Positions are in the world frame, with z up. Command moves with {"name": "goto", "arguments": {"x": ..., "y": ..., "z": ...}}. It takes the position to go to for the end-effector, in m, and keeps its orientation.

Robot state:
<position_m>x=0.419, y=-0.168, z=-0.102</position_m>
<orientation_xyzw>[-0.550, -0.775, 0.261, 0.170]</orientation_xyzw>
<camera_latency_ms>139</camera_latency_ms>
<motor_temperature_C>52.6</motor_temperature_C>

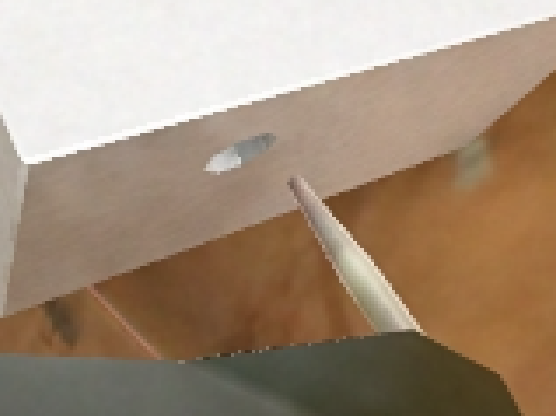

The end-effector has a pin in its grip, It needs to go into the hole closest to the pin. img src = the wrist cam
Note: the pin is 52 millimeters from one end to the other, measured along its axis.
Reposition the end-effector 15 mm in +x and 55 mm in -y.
{"name": "goto", "arguments": {"x": 0.434, "y": -0.223, "z": -0.102}}
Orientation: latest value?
[-0.550, -0.775, 0.261, 0.170]
